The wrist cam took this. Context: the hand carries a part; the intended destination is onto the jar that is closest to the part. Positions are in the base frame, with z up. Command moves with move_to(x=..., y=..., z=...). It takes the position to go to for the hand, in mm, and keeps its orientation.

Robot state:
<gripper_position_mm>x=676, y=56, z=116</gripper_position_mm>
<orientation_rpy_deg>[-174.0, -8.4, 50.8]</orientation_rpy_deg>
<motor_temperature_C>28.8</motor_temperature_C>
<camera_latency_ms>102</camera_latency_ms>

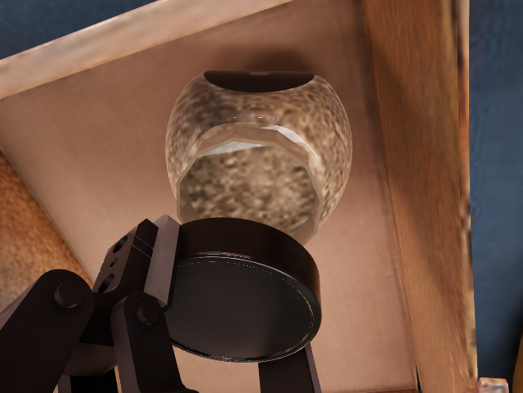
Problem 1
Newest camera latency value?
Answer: 102 ms
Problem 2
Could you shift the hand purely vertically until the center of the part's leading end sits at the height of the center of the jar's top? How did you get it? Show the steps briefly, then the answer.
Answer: Now at x=676, y=56, z=116
Move by x=0, y=0, z=-17
x: 676 + 0 = 676
y: 56 + 0 = 56
z: 116 - 17 = 99
Answer: move_to(x=676, y=56, z=99)
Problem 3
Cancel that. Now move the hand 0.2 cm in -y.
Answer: move_to(x=676, y=54, z=116)
